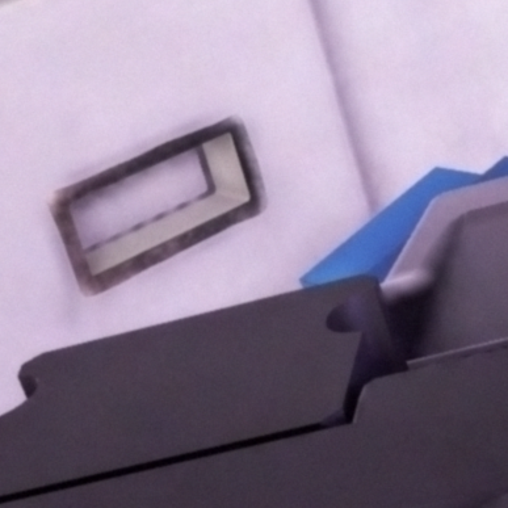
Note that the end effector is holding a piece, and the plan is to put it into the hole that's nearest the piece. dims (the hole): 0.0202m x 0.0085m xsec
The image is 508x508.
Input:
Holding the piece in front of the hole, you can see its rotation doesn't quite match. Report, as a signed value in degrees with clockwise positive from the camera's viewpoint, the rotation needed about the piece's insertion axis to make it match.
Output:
+11 degrees

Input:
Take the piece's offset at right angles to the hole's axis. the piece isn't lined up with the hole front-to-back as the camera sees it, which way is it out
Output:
back, away from the camera

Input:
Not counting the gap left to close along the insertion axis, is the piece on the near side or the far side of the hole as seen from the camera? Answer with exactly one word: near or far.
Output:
far

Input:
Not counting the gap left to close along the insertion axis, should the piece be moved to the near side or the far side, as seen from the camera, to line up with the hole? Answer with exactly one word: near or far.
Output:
near
